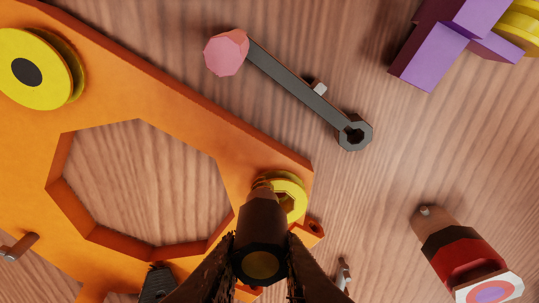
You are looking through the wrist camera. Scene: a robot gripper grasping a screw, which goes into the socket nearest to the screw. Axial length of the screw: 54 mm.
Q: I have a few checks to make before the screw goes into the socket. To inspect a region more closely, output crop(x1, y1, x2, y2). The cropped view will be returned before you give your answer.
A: crop(180, 140, 340, 300)
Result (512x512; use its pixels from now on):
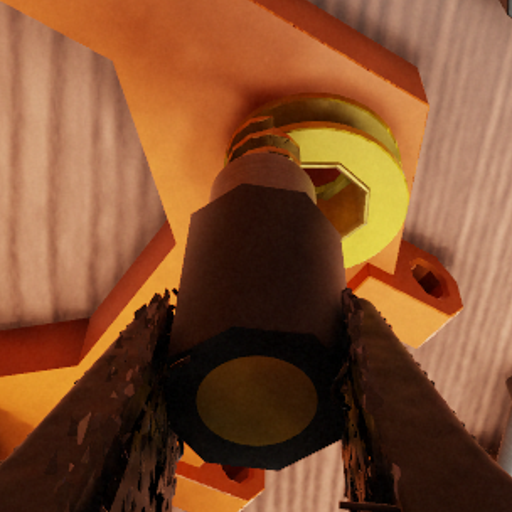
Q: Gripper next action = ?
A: Swing the screw's tail end 5.9 degrees further from the camera, pivoting on its leading end. Move the screw 8.4 mm to the right and 14.8 mm further from the camera. Then guide it straight in.
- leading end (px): [264, 144]
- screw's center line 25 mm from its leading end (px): [261, 236]
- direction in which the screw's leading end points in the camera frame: [-0.01, -0.39, 0.92]
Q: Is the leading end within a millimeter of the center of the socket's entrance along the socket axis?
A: yes
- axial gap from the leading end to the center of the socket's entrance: 0.7 mm
